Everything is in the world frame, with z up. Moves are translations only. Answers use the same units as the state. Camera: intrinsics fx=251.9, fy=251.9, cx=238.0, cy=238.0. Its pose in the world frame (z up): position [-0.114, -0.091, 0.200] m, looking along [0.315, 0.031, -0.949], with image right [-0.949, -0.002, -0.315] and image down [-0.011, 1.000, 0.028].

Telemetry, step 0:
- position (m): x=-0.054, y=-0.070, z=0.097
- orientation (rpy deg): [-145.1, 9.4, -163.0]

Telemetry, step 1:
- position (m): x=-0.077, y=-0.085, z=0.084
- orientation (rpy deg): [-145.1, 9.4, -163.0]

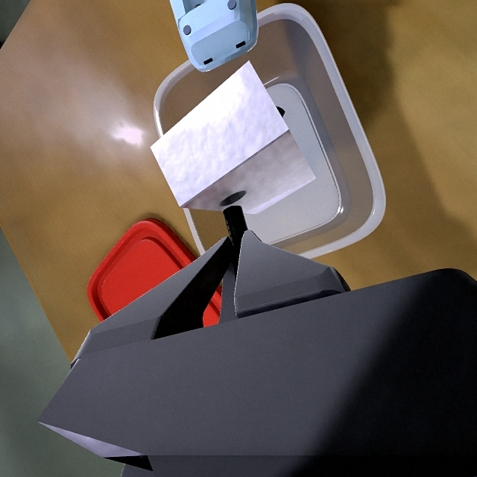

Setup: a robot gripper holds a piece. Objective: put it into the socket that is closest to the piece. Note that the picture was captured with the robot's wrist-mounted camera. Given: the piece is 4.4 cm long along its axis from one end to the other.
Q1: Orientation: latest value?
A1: [-145.1, 9.4, -163.0]
